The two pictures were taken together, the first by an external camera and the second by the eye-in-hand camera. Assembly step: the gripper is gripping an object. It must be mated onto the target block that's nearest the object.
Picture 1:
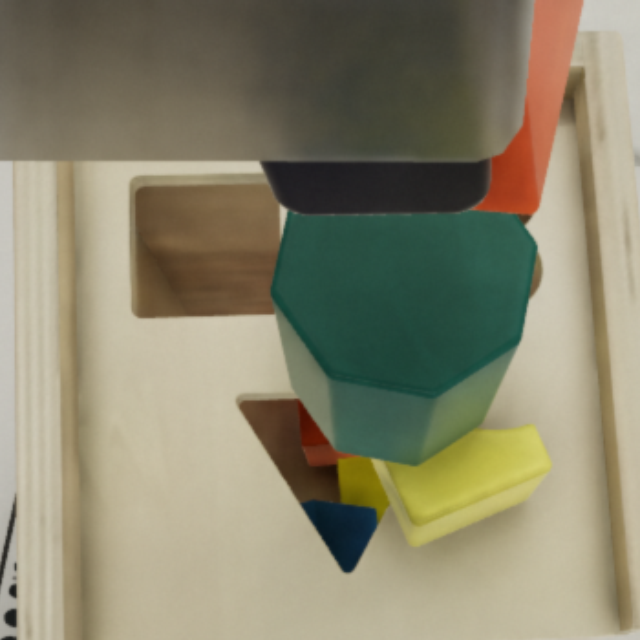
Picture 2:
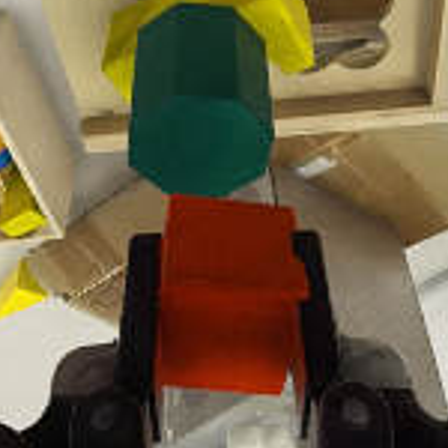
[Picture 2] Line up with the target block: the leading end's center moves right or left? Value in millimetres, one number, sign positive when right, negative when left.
-6.0
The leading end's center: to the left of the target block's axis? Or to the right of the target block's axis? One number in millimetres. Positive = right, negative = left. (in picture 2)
6.0
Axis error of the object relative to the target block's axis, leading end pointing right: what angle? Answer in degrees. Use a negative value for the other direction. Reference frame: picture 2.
-0.9
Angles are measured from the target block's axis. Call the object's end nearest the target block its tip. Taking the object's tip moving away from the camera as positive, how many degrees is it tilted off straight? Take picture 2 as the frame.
13.8°
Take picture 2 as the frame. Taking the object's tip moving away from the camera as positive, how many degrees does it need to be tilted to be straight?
-13.8°
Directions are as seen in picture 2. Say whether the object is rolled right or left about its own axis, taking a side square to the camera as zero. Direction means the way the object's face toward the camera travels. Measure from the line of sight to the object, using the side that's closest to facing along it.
Right
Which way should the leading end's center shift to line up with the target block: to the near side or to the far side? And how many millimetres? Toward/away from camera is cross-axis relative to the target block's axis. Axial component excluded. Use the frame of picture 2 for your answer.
2.3 mm to the near side
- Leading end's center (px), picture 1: x=433, y=92
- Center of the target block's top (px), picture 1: x=404, y=265
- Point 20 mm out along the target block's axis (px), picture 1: x=407, y=186
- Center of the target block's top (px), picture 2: x=199, y=152
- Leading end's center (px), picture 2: x=222, y=249
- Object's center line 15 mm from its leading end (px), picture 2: x=224, y=294
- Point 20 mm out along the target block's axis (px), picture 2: x=198, y=212
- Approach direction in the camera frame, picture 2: [0.01, -0.69, 0.72]
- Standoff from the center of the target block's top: 29.1 mm
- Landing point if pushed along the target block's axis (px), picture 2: x=222, y=158
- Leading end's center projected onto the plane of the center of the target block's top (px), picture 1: x=423, y=229
